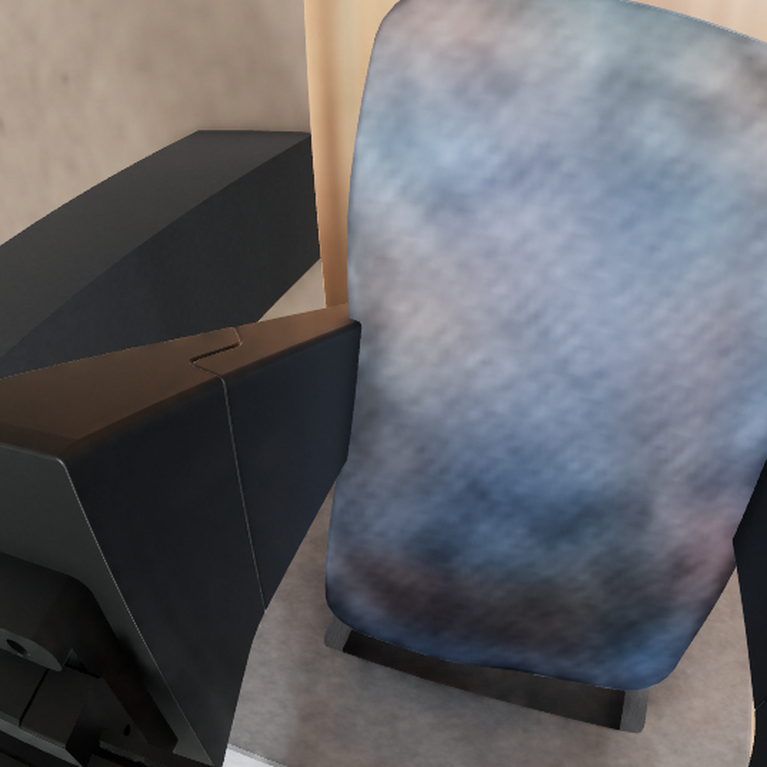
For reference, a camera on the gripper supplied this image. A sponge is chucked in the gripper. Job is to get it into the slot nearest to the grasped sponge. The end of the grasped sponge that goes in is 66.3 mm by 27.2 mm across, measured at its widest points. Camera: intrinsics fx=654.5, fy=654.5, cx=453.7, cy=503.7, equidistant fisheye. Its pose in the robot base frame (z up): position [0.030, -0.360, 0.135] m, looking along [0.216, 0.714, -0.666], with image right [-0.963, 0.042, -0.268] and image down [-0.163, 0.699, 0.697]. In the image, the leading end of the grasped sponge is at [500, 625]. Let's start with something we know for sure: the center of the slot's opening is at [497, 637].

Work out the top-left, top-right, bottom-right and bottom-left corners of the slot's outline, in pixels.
[367, 543], [656, 624], [643, 737], [319, 645]

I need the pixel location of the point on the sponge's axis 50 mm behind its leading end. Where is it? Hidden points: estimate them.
[559, 402]

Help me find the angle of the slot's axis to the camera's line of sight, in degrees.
32°

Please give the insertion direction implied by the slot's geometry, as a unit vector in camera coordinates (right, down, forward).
[-0.10, 0.67, 0.74]

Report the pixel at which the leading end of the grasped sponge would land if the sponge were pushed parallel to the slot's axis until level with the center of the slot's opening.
[496, 637]

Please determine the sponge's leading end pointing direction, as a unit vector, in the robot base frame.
[0.13, 0.97, 0.22]

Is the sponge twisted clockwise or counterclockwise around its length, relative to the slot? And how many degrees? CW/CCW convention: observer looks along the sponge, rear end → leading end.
counterclockwise, 5°

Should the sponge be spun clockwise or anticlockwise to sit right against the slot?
clockwise

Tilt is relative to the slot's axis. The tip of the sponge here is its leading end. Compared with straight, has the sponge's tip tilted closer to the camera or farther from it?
Closer to the camera.

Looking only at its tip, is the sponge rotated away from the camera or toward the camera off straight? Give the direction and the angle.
Toward the camera, 13°

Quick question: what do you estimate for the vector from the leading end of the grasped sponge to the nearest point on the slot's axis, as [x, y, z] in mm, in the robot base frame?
[-0.1, 0.0, -0.1]

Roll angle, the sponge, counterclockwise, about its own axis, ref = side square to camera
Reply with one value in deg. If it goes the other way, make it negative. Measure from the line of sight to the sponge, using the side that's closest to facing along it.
5

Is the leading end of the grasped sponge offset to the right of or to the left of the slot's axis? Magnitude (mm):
0 mm

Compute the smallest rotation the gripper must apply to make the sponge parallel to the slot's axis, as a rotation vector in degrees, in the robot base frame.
[-12, 2, -1]
